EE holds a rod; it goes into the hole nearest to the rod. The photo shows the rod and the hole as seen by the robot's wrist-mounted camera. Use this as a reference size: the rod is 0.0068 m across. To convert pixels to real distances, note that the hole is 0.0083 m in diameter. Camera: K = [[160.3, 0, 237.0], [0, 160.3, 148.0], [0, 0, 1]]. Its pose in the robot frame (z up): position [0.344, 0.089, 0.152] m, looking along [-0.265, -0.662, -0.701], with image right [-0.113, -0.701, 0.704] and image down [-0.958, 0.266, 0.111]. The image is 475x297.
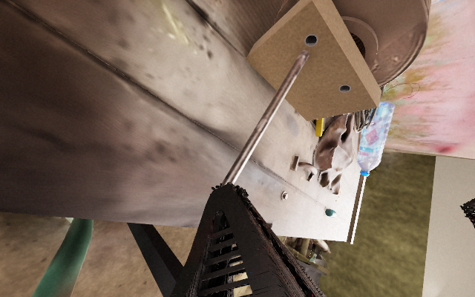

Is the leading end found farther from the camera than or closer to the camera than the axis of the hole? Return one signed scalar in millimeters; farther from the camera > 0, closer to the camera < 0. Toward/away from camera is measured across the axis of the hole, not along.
-3.6
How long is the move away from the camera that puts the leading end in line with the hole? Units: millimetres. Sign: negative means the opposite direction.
+3.6
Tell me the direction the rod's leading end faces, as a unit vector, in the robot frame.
[0.69, -0.71, 0.13]
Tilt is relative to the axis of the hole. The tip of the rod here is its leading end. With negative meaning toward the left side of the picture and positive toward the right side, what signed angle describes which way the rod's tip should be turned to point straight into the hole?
-7°
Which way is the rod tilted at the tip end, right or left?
Right
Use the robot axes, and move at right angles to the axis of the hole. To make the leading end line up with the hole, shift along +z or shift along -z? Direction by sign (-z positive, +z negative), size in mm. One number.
+1.7
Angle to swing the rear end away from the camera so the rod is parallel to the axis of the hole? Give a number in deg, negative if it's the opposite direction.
-3
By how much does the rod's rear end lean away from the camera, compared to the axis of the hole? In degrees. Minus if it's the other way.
+3
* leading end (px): (304, 54)
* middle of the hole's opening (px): (311, 40)
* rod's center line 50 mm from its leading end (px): (272, 107)
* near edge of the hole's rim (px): (313, 35)
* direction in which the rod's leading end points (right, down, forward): [0.51, -0.84, 0.20]
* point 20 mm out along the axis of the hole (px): (303, 58)
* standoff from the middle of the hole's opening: 20.0 mm
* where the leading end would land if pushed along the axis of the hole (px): (312, 35)
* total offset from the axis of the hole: 3.7 mm
